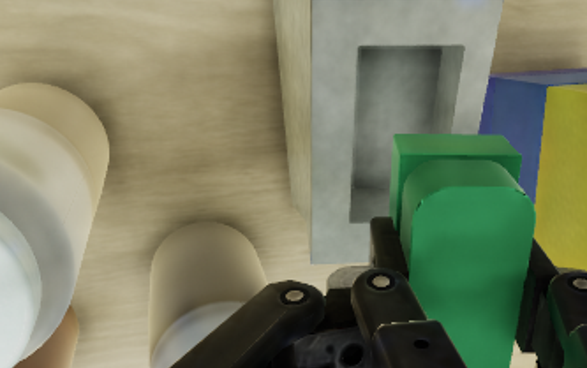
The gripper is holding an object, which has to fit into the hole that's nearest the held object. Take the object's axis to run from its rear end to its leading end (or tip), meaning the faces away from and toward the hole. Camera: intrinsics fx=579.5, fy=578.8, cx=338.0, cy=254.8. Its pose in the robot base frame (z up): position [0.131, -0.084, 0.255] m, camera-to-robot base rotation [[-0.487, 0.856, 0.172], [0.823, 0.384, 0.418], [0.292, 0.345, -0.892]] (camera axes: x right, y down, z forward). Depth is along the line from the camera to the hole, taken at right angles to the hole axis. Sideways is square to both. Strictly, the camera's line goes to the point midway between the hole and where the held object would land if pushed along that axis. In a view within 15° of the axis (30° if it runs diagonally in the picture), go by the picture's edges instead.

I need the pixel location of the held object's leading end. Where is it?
(438, 236)

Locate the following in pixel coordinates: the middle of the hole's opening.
(401, 142)

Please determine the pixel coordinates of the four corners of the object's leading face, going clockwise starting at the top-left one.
(393, 133), (504, 134), (477, 323), (382, 322)

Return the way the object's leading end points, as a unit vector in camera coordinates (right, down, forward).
[-0.01, -0.45, 0.89]

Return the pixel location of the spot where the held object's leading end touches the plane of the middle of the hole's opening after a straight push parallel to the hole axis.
(415, 177)

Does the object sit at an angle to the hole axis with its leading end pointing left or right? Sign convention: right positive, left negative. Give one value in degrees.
+0.5

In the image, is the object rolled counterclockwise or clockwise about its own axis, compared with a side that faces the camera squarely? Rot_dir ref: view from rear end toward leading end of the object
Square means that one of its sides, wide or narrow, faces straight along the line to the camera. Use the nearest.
Clockwise

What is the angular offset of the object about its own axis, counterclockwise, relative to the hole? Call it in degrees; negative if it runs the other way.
+0.3

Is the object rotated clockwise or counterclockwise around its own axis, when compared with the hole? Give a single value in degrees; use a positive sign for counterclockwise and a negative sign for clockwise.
+0.3

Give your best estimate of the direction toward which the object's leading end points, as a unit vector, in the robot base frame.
[-0.23, 0.20, -0.95]

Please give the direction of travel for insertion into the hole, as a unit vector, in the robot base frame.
[-0.35, 0.00, -0.94]

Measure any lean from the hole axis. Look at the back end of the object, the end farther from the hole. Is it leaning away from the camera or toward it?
Toward it

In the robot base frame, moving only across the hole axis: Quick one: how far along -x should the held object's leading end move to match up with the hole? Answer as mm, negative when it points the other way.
+7.8

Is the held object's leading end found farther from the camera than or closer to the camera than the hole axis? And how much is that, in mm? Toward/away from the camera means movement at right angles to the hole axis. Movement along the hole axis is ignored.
Farther, 15.0 mm

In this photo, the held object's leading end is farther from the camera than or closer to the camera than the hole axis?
Farther

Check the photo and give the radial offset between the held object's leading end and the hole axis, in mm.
15.0 mm
